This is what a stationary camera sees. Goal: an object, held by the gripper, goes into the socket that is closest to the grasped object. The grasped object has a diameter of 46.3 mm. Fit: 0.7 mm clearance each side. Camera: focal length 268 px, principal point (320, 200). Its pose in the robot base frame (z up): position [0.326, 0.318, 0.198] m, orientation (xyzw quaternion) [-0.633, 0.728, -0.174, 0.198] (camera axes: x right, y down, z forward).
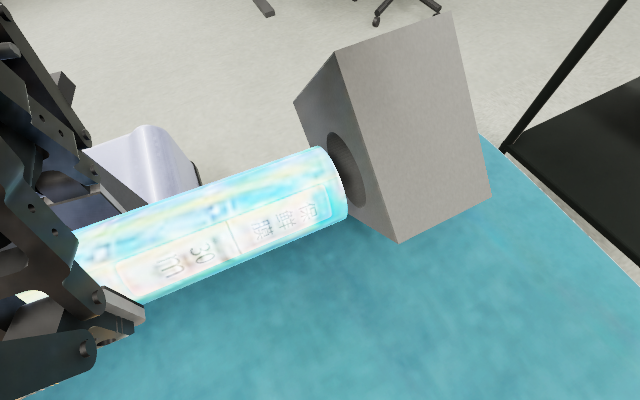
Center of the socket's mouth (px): (344, 171)
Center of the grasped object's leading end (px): (329, 183)
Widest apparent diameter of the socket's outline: 83 px
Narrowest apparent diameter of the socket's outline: 24 px
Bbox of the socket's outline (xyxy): [326, 132, 365, 208]
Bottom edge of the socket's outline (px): (360, 208)
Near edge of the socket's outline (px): (357, 165)
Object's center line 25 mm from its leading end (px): (290, 198)
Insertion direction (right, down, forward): [0.90, -0.40, 0.17]
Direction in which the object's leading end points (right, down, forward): [0.90, -0.36, 0.23]
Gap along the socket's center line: 10 mm
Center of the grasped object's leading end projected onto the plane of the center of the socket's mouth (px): (344, 176)
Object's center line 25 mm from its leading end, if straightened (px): (291, 200)
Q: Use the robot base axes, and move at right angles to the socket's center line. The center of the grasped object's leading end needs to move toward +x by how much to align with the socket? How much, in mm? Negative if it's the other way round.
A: 0
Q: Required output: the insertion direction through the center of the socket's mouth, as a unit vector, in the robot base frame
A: [0.32, -0.95, 0.00]
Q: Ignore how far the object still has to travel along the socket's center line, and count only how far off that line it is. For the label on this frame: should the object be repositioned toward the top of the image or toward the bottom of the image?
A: Top
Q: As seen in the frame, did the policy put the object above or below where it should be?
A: Below
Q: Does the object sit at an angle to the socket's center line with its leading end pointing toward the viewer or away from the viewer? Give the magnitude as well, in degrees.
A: Away, 3°
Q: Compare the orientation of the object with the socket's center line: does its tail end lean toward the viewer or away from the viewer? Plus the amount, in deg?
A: Toward, 3°
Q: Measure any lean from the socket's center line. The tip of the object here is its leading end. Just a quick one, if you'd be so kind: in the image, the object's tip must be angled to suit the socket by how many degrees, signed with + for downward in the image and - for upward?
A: -3°
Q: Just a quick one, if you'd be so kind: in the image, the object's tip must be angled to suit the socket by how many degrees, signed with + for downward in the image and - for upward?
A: -3°
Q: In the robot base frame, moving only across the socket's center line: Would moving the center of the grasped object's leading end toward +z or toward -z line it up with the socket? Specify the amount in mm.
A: +z, 6 mm
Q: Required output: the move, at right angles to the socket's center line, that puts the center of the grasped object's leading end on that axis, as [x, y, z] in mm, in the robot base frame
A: [-0.3, -0.1, 5.8]
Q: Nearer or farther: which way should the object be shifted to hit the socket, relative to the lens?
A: Nearer
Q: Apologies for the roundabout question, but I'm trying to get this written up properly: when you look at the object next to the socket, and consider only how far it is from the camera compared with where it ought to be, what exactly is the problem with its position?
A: It's too far from the camera
